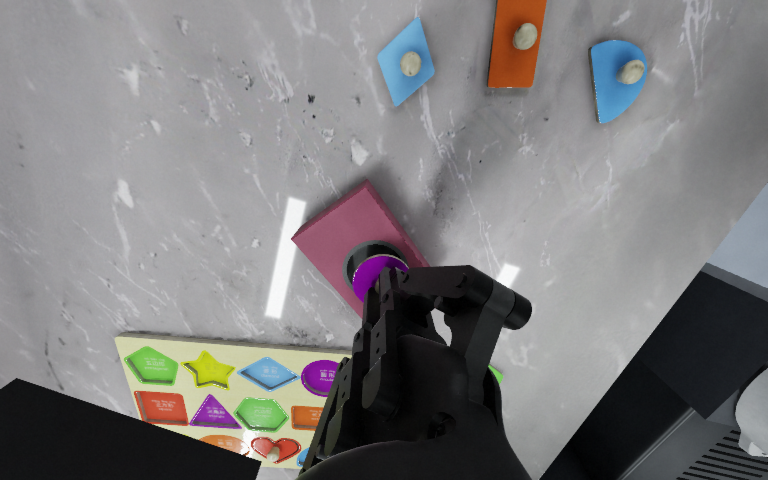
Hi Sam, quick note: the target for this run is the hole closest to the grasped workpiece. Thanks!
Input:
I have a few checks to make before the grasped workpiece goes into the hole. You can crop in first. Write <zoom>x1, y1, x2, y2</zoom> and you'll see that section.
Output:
<zoom>330, 190, 450, 310</zoom>
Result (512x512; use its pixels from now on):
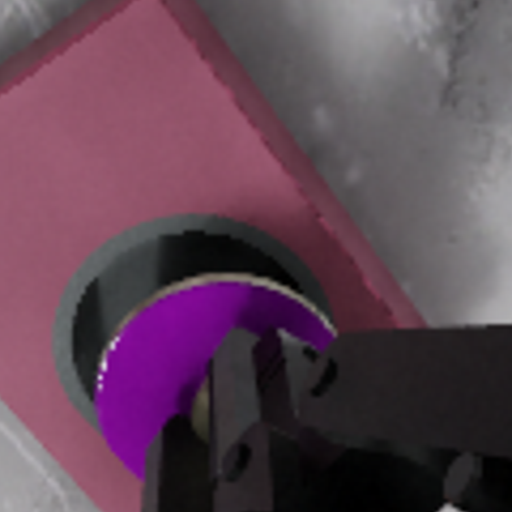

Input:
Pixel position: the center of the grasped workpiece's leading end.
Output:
x=222, y=386

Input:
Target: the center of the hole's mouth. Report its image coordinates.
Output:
x=194, y=345

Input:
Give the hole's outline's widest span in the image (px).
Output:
246 px

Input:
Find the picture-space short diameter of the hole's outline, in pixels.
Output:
217 px

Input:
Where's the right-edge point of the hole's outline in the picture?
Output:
x=317, y=348

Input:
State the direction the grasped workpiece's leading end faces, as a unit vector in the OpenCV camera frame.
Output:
[-0.07, -0.39, 0.92]

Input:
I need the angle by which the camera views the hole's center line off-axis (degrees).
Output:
28°

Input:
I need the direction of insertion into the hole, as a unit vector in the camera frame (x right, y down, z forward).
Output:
[0.00, -0.38, 0.93]

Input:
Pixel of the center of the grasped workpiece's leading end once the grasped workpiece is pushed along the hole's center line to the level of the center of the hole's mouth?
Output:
x=222, y=356

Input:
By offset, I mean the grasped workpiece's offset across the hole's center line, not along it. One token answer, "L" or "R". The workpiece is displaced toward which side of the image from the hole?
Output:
R

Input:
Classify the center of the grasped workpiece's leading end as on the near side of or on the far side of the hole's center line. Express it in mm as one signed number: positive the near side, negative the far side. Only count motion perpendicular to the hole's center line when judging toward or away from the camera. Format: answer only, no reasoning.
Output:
-2.0

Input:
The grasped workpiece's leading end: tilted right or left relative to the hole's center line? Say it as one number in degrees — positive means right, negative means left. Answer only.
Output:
-4
